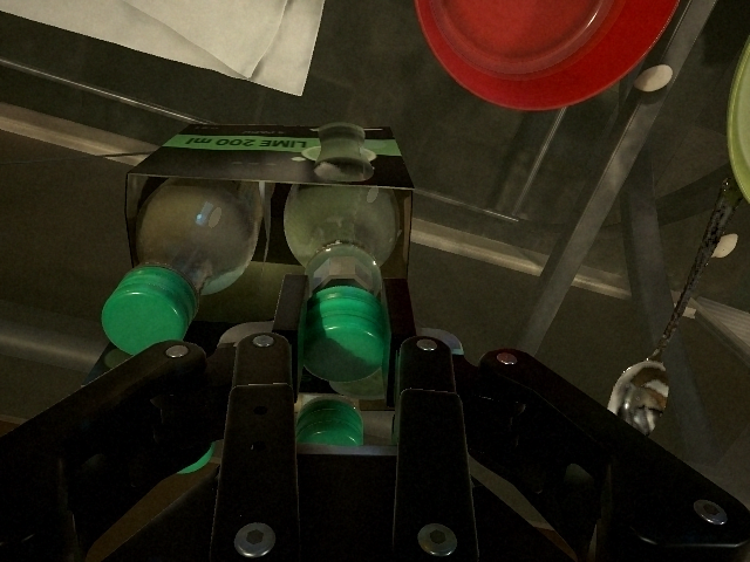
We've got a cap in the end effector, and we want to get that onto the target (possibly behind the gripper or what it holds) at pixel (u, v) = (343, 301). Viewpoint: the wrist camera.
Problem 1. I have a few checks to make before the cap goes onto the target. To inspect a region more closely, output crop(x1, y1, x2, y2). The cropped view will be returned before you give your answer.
crop(280, 260, 420, 400)
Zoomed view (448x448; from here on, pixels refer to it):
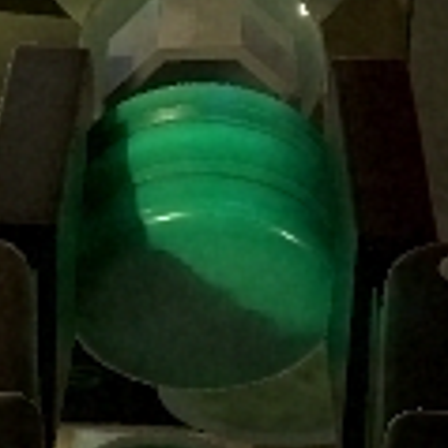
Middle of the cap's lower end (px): x=203, y=178
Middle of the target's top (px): x=202, y=133
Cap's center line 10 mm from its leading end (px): x=202, y=256
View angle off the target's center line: 29 degrees
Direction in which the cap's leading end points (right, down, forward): [-0.04, -0.67, 0.74]
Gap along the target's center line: 5 mm
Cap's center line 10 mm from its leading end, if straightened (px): x=202, y=234
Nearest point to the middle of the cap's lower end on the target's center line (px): x=202, y=161
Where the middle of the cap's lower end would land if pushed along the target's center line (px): x=203, y=150
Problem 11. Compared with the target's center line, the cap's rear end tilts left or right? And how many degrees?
0 degrees
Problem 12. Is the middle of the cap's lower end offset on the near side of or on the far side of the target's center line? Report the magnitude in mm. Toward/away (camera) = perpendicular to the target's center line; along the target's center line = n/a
2 mm to the far side
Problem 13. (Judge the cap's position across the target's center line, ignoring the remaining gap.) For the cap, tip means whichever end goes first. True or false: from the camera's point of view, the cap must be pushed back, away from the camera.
False
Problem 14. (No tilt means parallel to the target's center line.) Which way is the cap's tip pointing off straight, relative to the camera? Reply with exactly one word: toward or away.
toward
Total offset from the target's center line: 2 mm
